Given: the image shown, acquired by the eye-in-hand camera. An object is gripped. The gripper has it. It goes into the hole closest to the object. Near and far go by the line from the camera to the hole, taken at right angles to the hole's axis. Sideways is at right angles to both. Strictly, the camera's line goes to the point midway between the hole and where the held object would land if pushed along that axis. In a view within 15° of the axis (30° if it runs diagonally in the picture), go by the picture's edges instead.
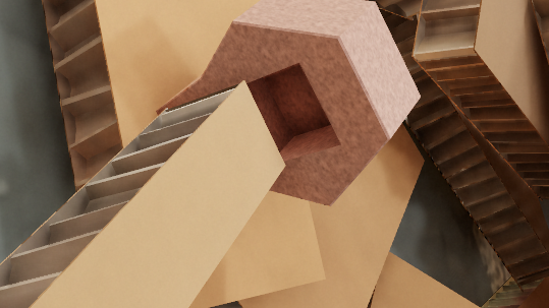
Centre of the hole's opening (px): [282, 117]
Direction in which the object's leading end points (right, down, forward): [0.46, -0.47, 0.75]
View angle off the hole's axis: 36 degrees
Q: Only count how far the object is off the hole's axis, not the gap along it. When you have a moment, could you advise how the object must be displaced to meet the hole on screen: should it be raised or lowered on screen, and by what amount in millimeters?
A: Lowered, 7.6 mm
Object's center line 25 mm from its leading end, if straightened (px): [177, 181]
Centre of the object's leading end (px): [224, 136]
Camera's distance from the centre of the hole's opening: 22.9 cm
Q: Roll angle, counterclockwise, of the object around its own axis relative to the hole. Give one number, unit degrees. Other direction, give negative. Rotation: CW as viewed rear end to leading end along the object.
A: -3
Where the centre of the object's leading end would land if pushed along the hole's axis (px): [263, 99]
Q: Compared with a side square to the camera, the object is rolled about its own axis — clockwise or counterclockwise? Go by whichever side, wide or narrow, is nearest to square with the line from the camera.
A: Clockwise
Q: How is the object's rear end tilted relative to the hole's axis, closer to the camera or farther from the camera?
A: Closer
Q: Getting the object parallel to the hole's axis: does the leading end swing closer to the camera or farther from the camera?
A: Closer
